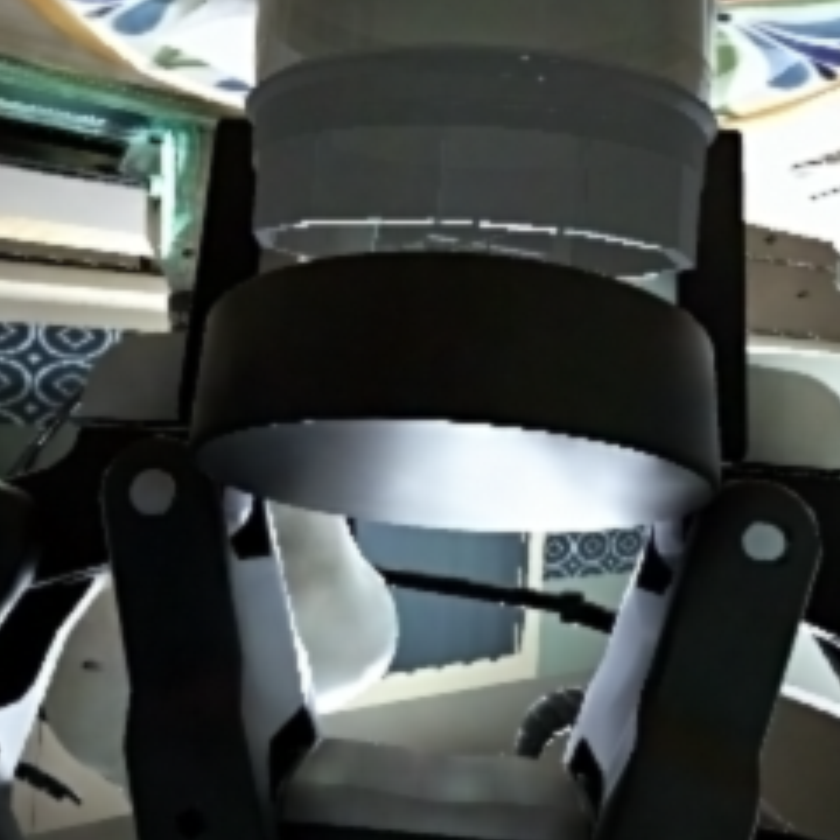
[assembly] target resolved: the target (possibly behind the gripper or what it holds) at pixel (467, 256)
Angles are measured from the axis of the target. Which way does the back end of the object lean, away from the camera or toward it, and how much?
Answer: Toward the camera, 20 degrees.
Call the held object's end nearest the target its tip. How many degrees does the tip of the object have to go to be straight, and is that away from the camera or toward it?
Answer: 20°, toward the camera
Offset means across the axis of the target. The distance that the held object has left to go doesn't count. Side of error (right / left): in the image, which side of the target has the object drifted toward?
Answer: Left
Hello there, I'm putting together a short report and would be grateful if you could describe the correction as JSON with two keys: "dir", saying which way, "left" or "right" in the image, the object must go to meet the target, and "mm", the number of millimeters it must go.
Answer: {"dir": "right", "mm": 0.7}
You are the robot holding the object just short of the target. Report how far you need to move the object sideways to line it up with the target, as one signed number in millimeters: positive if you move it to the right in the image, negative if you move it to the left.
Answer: +0.7 mm
